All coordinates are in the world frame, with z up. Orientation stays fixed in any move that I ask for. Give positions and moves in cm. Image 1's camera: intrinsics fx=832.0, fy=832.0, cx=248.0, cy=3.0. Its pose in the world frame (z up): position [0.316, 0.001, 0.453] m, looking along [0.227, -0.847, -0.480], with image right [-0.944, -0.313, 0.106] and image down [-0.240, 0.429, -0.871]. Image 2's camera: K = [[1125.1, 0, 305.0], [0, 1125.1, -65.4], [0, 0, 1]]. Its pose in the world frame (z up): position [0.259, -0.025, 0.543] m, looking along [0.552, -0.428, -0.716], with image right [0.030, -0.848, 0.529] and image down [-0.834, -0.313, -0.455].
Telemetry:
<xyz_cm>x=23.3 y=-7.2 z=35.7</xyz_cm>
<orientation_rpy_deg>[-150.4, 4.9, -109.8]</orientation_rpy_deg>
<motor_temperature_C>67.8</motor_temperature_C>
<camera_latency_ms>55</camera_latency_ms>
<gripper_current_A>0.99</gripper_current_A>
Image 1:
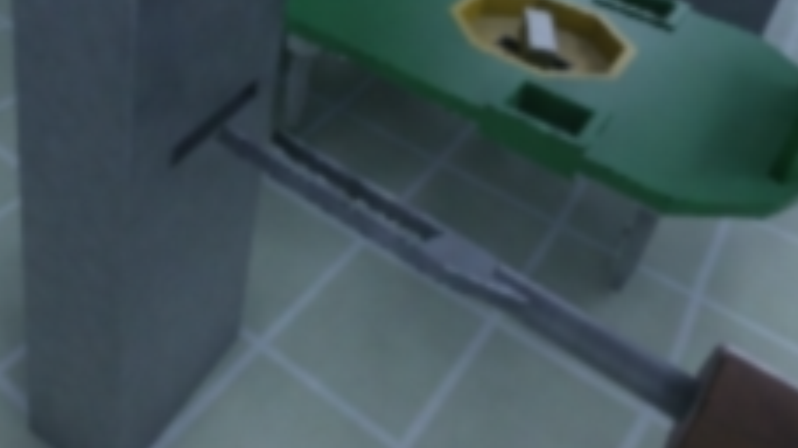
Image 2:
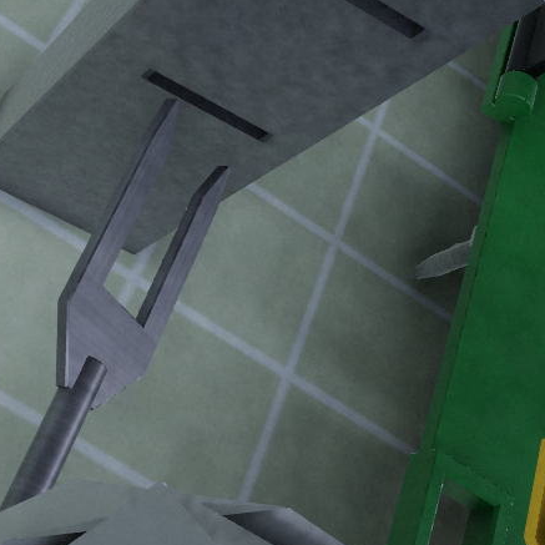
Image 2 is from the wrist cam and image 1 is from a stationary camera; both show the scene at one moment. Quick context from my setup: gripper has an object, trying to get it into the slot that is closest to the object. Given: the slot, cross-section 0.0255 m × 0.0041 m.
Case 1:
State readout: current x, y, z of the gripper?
x=23.3 y=-7.2 z=35.7
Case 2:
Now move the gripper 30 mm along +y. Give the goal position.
x=23.3 y=-4.2 z=35.7
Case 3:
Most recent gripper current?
0.99 A
